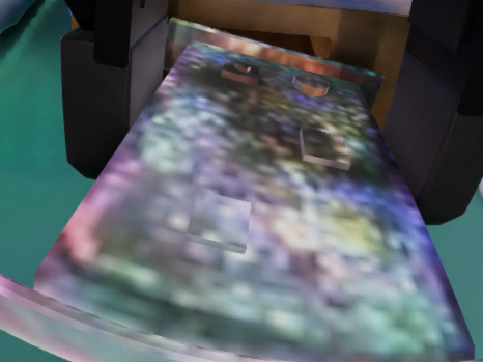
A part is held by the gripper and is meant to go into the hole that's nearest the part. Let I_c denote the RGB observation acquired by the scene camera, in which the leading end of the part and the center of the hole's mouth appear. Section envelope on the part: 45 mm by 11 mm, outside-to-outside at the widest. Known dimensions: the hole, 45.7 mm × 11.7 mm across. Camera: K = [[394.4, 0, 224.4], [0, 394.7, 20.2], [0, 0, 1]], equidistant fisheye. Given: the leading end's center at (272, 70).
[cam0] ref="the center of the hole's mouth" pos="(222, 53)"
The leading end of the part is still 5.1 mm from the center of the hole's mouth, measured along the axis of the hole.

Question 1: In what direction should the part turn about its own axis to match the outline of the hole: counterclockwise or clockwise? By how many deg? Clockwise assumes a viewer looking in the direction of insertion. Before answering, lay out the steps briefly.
Across its leading end, its midline runs from (165, 41) to (374, 96)
Matched to the hole, that would run from (163, 59) to (379, 79)
So it's rolled about 10° clockwise
Answer: Counterclockwise, 10 degrees

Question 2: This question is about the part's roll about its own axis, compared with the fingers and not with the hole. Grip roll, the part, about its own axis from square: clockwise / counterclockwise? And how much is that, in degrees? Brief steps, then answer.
Across its leading end, its midline runs from (165, 41) to (374, 96)
Square in the fingers, that would run from (163, 52) to (377, 85)
So it's rolled about 7° clockwise
Answer: Clockwise, 7 degrees

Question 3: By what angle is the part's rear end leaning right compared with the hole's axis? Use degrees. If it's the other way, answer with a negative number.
-1

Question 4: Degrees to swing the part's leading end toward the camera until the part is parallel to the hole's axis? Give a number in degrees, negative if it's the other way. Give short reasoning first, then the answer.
Leading end at (272, 70)
50 mm back along its center line: (270, 264)
If it were straight, that would be at (274, 286)
The difference has a component of 21.7 px toward the camera
At about 6.07 px/mm, that's 21.7 / 6.07 = 3.6 mm
Its rear end leans asin(3.6 / 50) = 4° that way, so its leading end points away from the camera
Answer: 4

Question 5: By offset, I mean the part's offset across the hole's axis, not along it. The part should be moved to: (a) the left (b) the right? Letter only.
a

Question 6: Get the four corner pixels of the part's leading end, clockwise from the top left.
(171, 15), (383, 73), (365, 119), (160, 65)

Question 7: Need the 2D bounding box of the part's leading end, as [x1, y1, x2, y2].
[160, 15, 383, 119]

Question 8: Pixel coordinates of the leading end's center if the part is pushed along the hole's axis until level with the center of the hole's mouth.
(272, 60)

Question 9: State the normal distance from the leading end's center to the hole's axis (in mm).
10.8 mm
